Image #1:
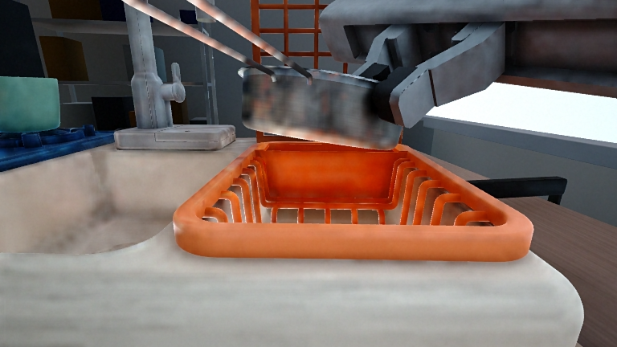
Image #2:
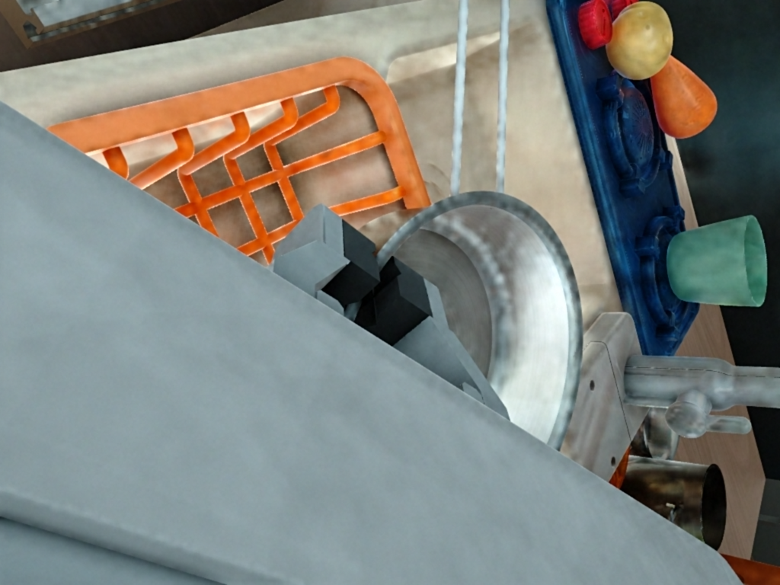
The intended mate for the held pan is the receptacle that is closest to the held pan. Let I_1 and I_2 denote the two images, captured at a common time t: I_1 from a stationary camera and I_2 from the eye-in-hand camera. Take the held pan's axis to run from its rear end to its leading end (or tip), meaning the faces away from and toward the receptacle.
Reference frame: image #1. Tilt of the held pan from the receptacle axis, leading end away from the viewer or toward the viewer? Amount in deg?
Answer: 8° toward
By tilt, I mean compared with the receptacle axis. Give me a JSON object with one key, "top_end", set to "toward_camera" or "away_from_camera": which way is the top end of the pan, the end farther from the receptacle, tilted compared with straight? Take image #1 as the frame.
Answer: {"top_end": "away_from_camera"}
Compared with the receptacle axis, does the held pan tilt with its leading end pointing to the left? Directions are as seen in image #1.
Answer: yes
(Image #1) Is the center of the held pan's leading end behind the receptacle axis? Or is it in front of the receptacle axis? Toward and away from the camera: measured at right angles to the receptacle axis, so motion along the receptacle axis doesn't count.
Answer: behind
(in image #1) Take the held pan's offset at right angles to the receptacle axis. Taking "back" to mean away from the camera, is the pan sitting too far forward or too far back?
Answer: too far back
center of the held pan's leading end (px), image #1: (318, 138)
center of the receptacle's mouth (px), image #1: (334, 165)
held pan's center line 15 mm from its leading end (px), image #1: (322, 113)
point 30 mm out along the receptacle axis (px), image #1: (336, 112)
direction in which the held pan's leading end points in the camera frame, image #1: [-0.15, 0.98, 0.16]
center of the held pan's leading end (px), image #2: (406, 360)
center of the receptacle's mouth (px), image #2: (343, 351)
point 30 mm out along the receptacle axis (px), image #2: (418, 352)
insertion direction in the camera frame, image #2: [-0.71, 0.06, 0.70]
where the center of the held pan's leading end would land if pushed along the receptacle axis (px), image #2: (373, 359)
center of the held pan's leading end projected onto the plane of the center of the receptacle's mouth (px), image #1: (317, 161)
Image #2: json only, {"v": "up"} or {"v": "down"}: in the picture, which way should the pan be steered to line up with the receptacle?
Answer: {"v": "up"}
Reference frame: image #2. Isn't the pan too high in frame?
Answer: No
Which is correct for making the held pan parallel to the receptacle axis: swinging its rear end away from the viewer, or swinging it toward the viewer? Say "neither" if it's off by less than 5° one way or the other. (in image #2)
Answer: neither
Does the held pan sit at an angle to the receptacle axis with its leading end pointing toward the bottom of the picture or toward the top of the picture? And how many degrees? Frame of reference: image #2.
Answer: 11° up
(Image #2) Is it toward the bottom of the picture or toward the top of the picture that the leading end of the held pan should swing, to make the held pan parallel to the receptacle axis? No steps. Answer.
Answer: down
